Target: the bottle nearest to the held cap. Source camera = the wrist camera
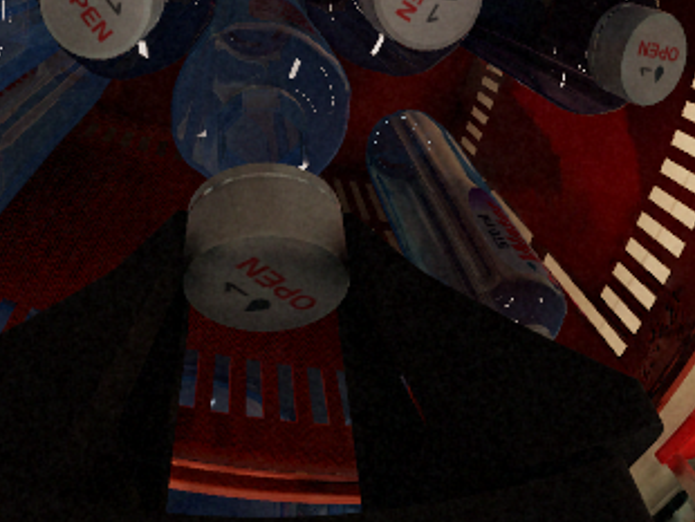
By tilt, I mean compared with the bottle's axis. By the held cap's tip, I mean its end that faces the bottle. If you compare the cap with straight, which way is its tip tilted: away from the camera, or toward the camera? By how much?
Toward the camera, 15.1 degrees
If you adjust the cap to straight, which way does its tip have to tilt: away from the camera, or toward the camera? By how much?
Away from the camera, 15.1 degrees
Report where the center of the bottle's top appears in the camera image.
(262, 149)
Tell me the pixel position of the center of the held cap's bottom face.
(264, 218)
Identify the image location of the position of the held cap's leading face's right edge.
(340, 214)
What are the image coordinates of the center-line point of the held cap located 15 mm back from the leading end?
(265, 273)
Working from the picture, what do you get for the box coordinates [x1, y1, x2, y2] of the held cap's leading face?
[188, 161, 340, 265]
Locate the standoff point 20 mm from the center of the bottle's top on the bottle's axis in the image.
(265, 182)
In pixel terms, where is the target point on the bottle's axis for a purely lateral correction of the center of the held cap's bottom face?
(267, 219)
